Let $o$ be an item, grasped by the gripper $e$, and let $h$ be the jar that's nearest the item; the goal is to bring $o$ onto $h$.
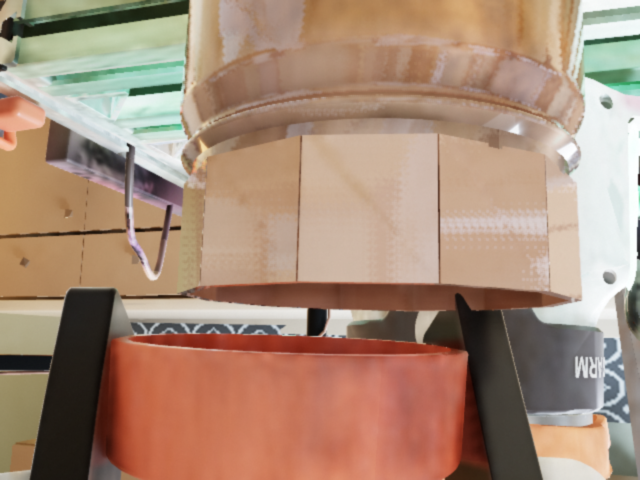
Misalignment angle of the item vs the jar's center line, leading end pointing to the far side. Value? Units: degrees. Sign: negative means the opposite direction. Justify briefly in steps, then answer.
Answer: If it were straight, the item would be seen about 90° from end-on
It's seen about 93° from end-on
Its rear end leans 93 - 90 = 3° to the far side, so its leading end points to the near side
Answer: -3
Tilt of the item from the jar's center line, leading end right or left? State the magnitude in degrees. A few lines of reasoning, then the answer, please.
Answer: Leading end at [291, 341]
10 mm back along its center line: [288, 403]
If it were straight, that would be at [289, 403]
The difference has a component of 0.7 px left
At about 6.15 px/mm, that's 0.7 / 6.15 = 0.1 mm
Its rear end leans asin(0.1 / 10) = 1° that way, so its leading end points right
Answer: Right, 1 deg
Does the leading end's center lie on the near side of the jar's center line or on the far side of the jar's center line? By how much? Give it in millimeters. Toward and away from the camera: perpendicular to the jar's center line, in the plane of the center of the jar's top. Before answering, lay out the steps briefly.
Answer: Leading end at [291, 341], jar at [372, 300]
Gap along the axis ≈ 5.6 mm
Pushed straight on, it lands at [292, 307]
Its miss has a component of 8.6 px to the far side
Scale that way ≈ 0.41 px/mm
Offset = 8.6 / 0.41 = 21.0 mm
Answer: Far side, 21.0 mm
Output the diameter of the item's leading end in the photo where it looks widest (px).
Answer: 359 px
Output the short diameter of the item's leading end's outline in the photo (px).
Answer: 21 px
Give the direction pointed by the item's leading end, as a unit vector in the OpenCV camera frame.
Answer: [0.04, -0.99, 0.11]
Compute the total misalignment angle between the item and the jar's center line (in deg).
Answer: 3 deg
